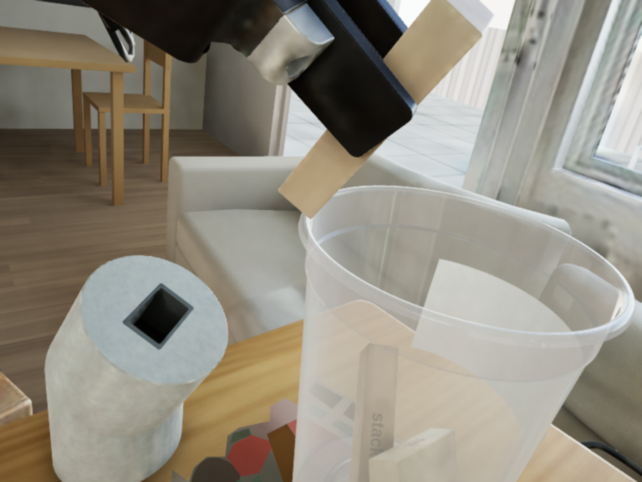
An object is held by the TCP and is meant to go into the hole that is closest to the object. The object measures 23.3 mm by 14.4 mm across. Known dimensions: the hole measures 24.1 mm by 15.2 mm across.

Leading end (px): [307, 189]
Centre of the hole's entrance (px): [160, 314]
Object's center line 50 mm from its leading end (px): [402, 80]
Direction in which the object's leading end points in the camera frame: [-0.54, 0.53, 0.65]
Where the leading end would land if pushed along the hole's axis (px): [198, 323]
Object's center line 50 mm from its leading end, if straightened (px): [404, 70]

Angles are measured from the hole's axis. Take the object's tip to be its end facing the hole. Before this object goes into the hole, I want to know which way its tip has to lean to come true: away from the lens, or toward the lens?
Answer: Toward the lens

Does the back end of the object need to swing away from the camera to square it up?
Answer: Yes

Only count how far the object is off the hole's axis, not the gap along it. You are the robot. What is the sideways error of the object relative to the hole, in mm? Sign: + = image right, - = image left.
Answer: +14.8 mm

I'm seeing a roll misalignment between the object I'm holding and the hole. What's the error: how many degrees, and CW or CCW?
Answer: 2° CW

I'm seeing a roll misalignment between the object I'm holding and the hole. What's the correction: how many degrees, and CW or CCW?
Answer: 2° CCW

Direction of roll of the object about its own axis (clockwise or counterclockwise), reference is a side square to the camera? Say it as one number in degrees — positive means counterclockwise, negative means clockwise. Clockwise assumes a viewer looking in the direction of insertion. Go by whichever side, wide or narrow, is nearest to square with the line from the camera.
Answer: 0

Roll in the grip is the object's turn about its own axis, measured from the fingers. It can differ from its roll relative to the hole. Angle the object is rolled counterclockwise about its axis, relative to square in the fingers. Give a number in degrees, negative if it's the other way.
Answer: -2

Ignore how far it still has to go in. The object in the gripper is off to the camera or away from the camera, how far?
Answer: Away from the camera, 8.0 mm.
